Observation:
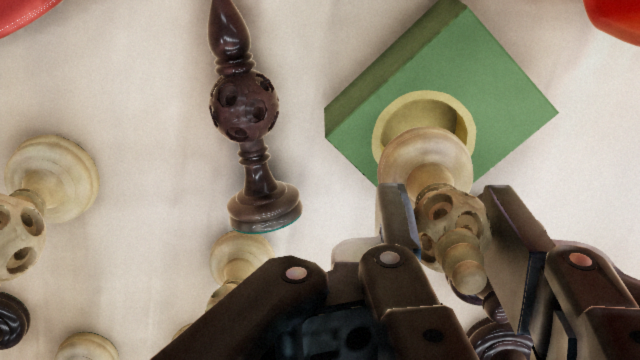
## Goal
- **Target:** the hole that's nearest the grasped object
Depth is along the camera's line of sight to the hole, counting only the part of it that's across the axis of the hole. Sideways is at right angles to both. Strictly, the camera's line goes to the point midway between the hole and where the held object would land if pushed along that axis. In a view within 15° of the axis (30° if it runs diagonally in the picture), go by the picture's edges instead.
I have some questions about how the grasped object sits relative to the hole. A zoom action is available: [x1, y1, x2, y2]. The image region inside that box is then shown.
[300, 30, 630, 360]
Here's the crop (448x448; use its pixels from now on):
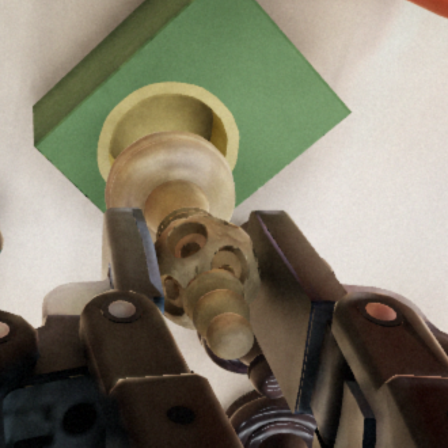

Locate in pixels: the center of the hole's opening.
[168, 150]

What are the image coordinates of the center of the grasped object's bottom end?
[167, 188]

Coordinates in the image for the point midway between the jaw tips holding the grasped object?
[191, 250]

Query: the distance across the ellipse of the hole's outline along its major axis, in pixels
120 px

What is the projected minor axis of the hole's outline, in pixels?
109 px

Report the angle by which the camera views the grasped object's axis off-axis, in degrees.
24.6°

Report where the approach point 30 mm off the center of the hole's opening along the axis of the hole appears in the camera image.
[189, 195]

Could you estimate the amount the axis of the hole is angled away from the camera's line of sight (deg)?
22.0°

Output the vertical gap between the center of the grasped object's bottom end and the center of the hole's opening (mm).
23.1 mm

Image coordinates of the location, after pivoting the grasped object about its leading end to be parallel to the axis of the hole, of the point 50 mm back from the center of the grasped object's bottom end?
[211, 296]

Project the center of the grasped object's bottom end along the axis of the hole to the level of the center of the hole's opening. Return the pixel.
[153, 154]
